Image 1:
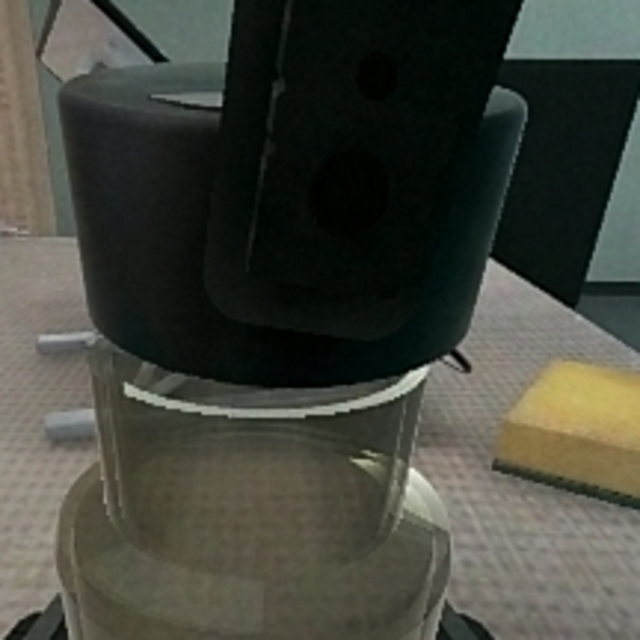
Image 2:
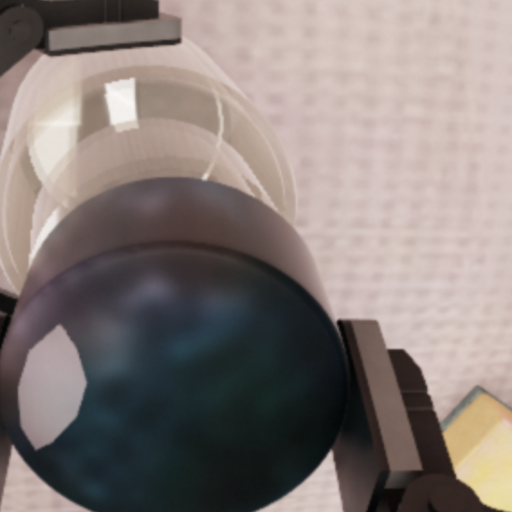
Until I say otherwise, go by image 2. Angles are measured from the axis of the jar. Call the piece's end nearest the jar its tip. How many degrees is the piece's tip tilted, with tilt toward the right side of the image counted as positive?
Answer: 8°
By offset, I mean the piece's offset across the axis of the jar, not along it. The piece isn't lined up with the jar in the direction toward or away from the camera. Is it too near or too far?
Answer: Too far
